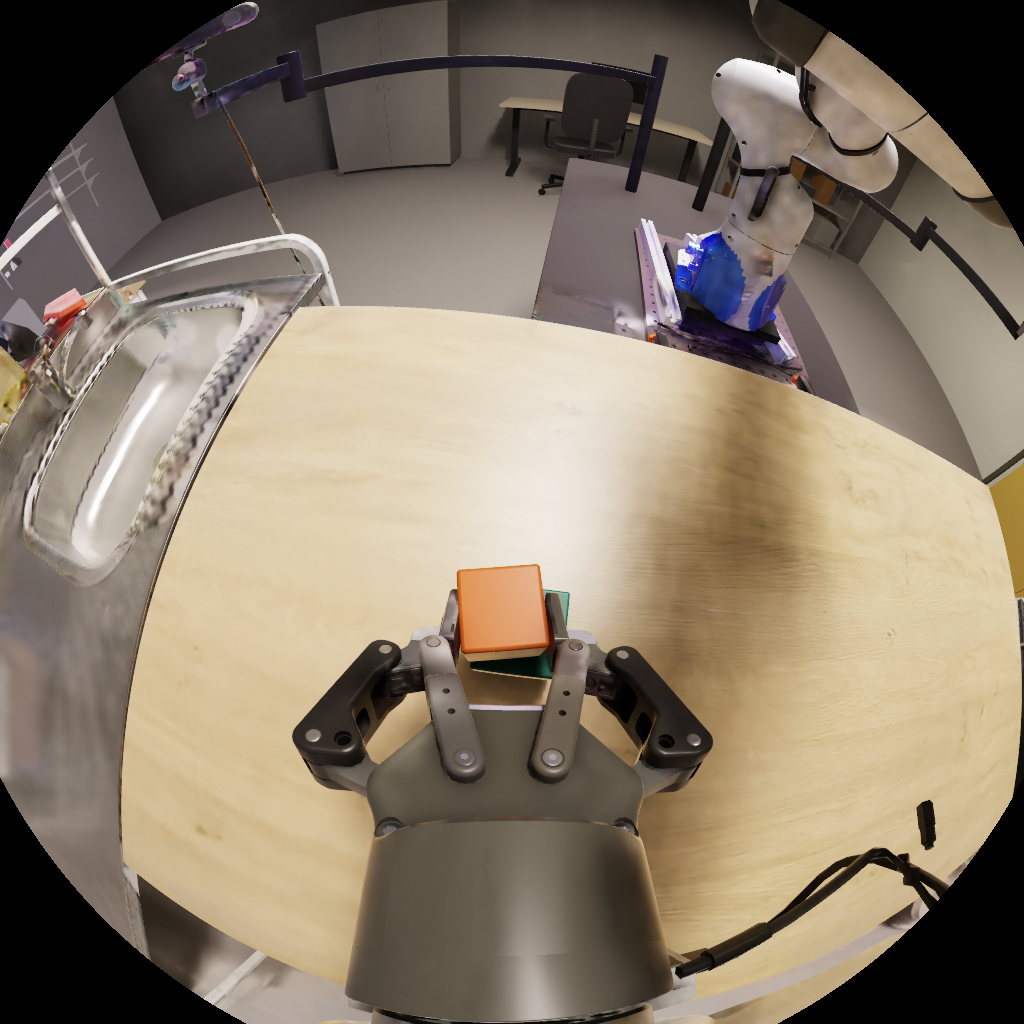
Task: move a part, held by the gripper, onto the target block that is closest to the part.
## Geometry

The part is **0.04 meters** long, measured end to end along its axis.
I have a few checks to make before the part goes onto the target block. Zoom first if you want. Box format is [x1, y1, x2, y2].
[410, 480, 630, 700]
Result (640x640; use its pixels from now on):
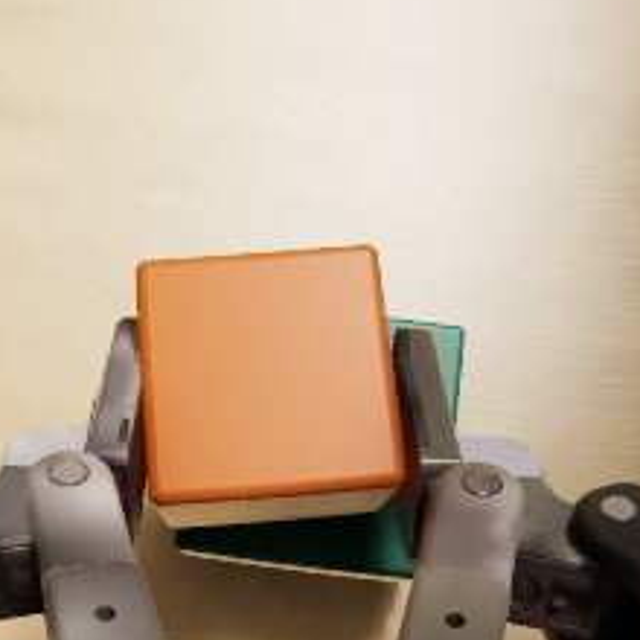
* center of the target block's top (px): (324, 436)
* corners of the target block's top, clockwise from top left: (211, 290), (467, 324), (441, 583), (171, 549)
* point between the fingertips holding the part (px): (270, 365)
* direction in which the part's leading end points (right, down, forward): [-0.04, 0.46, 0.89]
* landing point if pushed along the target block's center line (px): (263, 421)
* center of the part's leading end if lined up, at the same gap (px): (325, 434)
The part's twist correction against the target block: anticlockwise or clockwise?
The twist correction is clockwise.
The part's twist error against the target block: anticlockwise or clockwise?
The twist error is anticlockwise.
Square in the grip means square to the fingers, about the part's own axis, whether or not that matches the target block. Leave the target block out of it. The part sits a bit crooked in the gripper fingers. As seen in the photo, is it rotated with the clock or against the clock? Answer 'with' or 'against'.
against
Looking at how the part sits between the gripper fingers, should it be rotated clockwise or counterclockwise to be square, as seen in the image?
Clockwise
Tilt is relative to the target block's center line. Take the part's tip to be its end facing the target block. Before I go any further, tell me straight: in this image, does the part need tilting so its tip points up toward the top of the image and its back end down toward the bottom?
Yes
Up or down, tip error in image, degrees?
Down 3°
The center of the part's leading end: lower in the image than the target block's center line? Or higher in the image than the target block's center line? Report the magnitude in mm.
higher, 3 mm
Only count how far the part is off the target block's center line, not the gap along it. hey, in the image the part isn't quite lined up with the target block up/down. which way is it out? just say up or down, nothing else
up
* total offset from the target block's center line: 12 mm
